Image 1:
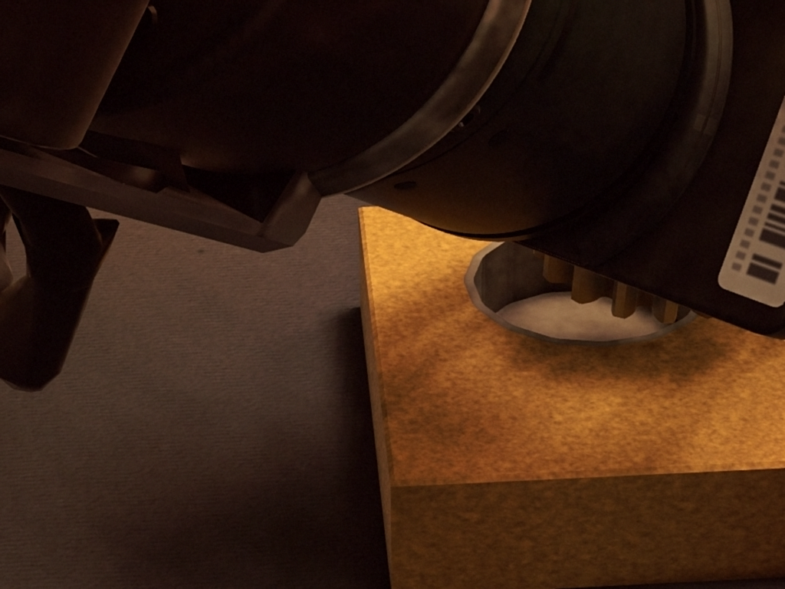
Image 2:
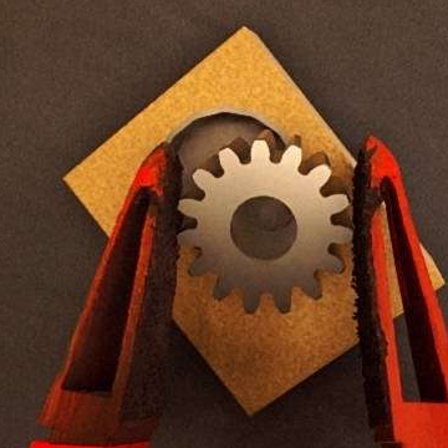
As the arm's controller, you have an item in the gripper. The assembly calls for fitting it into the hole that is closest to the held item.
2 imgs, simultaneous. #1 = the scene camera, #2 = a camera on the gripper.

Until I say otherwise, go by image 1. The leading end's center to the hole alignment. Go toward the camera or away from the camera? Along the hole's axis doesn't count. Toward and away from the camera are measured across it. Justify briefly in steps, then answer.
Image 1: leading end at [648, 260], hole at [587, 280]
Image 2: leading end at [270, 204], hole at [227, 183]
Let g be the gap along the axis, d the offset away from image 1's camera, and s the offset to the right in image 1
s ≈ 11.2 mm
In image 1 it looks 4.1 mm out along the axis: 0.86 g + 0.51 d - 0.01 s = 4.1
In image 2 it looks 12.5 mm across the axis (down is positive): -0.97 d + 0.23 s = 12.5
Solving: g = 11.0 mm, d = -10.2 mm
=> Away

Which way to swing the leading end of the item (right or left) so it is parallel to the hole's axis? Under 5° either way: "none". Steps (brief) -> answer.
Leading end at [648, 260]
10 mm back along its center line: [654, 214]
If it were straight, that would be at [651, 213]
The difference has a component of 3.3 px right
At about 5.52 px/mm, that's 3.3 / 5.52 = 0.6 mm
Its back end leans asin(0.6 / 10) = 3° that way, so its leading end points left
=> none

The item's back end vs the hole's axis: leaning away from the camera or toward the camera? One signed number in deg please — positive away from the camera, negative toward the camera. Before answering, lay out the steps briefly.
Leading end at [648, 260]
10 mm back along its center line: [654, 214]
If it were straight, that would be at [651, 213]
The difference has a component of 0.7 px toward the camera
At about 2.64 px/mm, that's 0.7 / 2.64 = 0.3 mm
Its back end leans asin(0.3 / 10) = 2° that way, so its leading end points away from the camera
=> -2
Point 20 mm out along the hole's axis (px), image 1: [591, 188]
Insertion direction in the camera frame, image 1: [0.01, 0.86, 0.51]
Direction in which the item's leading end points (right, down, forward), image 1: [-0.05, 0.84, 0.54]
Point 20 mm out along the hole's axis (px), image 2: [211, 197]
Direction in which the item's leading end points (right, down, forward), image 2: [0.06, -0.09, 0.99]
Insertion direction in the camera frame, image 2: [0.12, -0.10, 0.99]
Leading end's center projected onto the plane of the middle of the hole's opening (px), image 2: [275, 196]
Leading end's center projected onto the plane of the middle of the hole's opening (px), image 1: [645, 311]
